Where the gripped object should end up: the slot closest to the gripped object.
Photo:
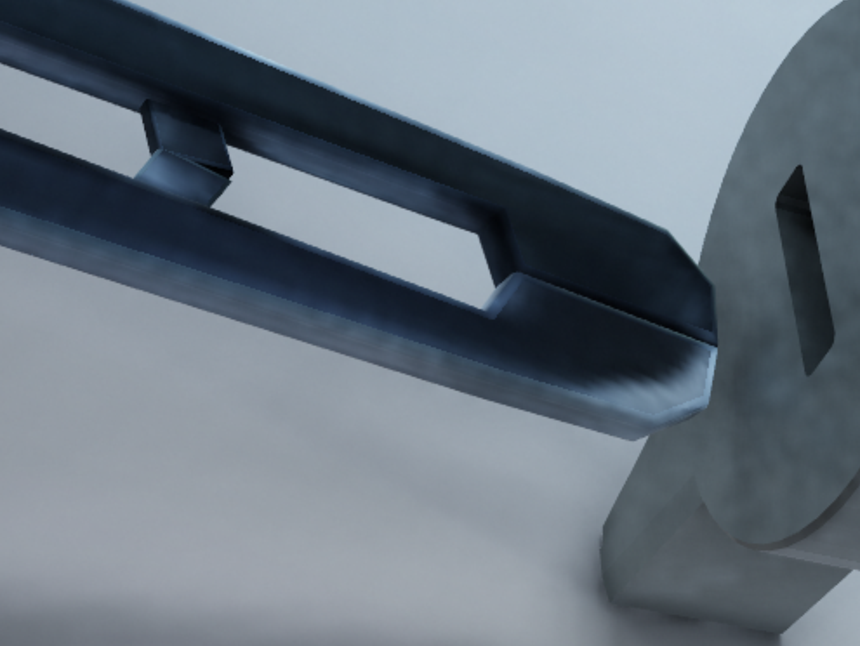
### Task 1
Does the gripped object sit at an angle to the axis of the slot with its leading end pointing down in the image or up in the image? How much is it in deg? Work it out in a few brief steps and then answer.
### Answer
Leading end at (707, 355)
50 mm back along its center line: (172, 159)
If it were straight, that would be at (146, 222)
The difference has a component of 68.0 px up in the image
At about 12.69 px/mm, that's 68.0 / 12.69 = 5.4 mm
Its rear end leans asin(5.4 / 50) = 6° that way, so its leading end points down in the image
Answer: Down, 6°
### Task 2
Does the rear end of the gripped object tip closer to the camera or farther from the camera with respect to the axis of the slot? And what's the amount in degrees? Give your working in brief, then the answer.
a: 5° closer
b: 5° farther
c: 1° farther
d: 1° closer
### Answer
If it were straight, the gripped object would be seen about 68° from end-on
It's seen about 63° from end-on
Its rear end leans 68 - 63 = 5° closer to the camera, so its leading end points farther from the camera
Answer: a
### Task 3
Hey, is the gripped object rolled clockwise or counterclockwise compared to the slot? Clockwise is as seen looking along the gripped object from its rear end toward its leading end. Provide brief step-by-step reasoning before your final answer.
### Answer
Across its leading end, its midline runs from (704, 421) to (711, 291)
Matched to the slot, that would run from (715, 411) to (700, 301)
So it's rolled about 15° clockwise
Answer: Clockwise
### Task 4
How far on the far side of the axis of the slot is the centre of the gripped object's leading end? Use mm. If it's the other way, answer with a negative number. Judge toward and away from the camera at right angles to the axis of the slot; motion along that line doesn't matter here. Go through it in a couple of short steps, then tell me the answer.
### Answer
Leading end at (707, 355), slot at (803, 267)
Gap along the axis ≈ 3.4 mm
Pushed straight in, it lands at (741, 363)
Its miss has a component of 37.0 px farther from the camera
Scale that way ≈ 4.61 px/mm
Offset = 37.0 / 4.61 = 8.0 mm
Answer: +8.0
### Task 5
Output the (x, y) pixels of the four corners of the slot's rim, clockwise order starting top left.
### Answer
(800, 159), (836, 340), (806, 381), (773, 201)
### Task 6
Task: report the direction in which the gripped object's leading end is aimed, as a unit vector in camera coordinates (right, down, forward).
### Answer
[0.84, 0.28, 0.47]
